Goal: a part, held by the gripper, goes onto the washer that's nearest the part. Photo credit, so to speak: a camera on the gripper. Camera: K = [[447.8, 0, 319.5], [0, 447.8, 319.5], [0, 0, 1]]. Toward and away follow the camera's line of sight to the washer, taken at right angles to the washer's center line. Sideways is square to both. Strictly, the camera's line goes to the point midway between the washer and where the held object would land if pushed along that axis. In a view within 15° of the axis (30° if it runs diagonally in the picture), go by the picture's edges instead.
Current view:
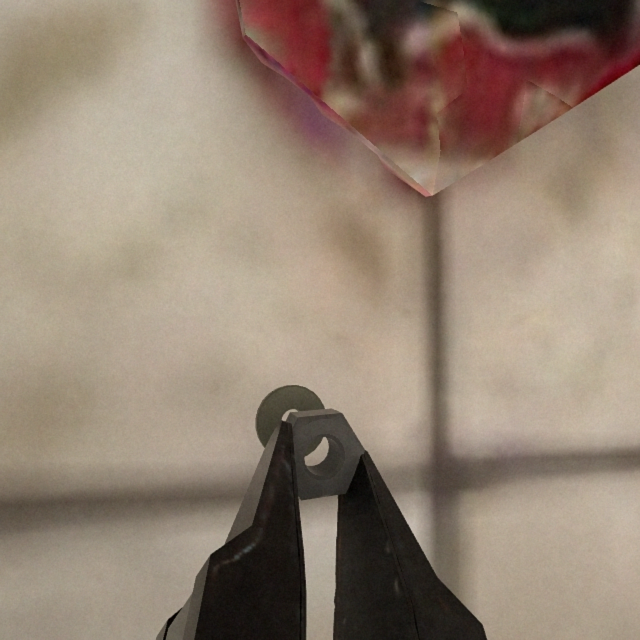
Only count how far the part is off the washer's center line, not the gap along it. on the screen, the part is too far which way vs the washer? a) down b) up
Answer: a
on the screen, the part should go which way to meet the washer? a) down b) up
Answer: b
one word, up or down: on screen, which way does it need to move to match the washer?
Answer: up
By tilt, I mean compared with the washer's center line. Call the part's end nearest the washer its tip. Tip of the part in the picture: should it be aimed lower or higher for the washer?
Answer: lower
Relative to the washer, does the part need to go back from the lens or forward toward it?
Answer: Forward toward the lens, 2.6 mm.
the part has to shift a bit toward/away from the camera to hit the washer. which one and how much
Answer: toward, 2.6 mm
